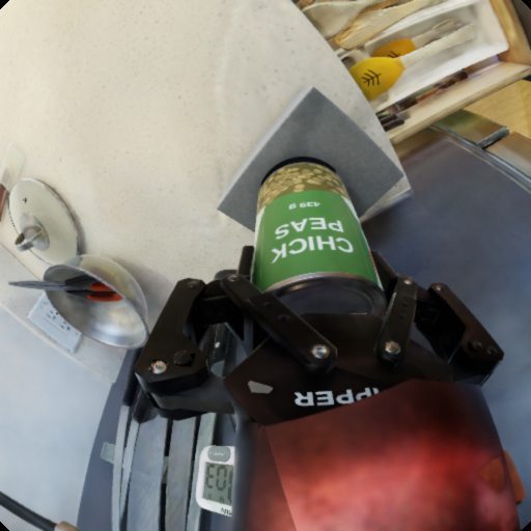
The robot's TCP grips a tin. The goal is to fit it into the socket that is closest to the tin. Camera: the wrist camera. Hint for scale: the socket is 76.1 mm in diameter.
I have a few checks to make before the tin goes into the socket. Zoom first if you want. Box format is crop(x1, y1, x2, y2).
crop(160, 60, 400, 300)
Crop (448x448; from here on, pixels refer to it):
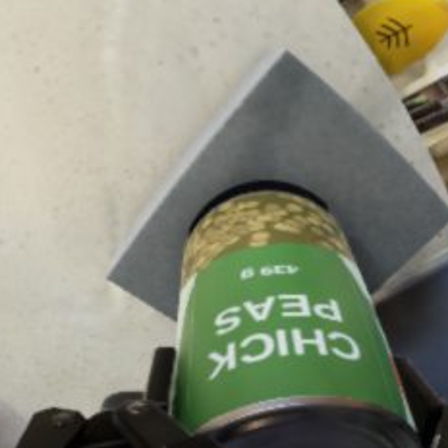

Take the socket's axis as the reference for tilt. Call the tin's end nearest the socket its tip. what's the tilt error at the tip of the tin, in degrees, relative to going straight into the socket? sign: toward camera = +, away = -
+7.1°

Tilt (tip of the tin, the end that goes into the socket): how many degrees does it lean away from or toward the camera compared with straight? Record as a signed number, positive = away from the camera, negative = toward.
-7.1°
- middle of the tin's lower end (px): [266, 265]
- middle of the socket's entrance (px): [266, 259]
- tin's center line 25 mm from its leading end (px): [271, 299]
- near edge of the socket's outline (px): [251, 181]
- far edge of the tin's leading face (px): [277, 326]
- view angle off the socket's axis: 26.2°
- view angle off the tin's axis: 34.1°
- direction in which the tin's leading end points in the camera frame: [0.02, -0.74, 0.67]
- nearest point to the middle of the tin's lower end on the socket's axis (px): [267, 266]
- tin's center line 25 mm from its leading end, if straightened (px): [271, 293]
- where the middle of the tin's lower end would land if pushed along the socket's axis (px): [265, 258]
